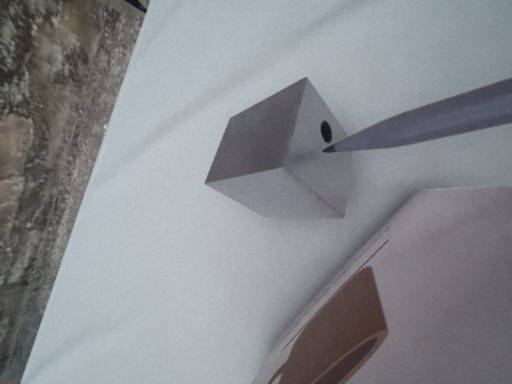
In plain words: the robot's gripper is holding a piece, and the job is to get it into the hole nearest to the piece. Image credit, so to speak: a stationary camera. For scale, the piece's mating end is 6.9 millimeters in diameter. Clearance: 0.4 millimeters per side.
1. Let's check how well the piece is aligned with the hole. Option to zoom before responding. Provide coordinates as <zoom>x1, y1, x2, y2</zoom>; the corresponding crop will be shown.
<zoom>250, 50, 430, 230</zoom>
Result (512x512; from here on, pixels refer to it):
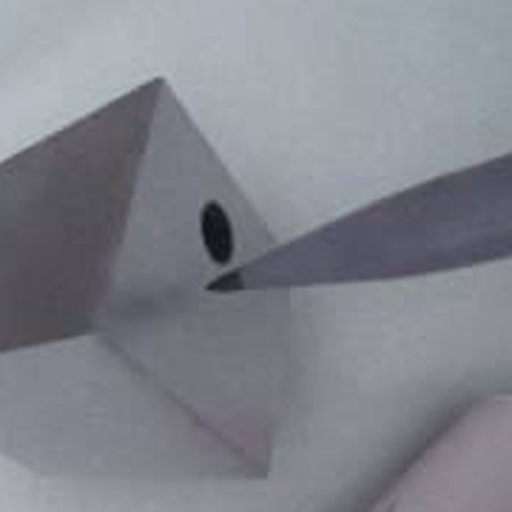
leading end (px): (207, 287)
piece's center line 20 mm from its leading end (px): (401, 236)
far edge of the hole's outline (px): (231, 230)
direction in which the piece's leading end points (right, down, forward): [-0.62, 0.08, 0.78]
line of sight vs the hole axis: 65°
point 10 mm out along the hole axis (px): (300, 208)
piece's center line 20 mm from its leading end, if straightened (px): (408, 240)
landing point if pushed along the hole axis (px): (198, 290)

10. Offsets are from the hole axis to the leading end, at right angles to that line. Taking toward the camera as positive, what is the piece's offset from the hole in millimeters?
7.8 mm

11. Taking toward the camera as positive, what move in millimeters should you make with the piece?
-7.8 mm

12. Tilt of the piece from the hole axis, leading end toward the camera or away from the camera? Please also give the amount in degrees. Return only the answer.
away, 5°

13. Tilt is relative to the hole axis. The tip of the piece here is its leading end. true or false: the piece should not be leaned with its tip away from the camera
true
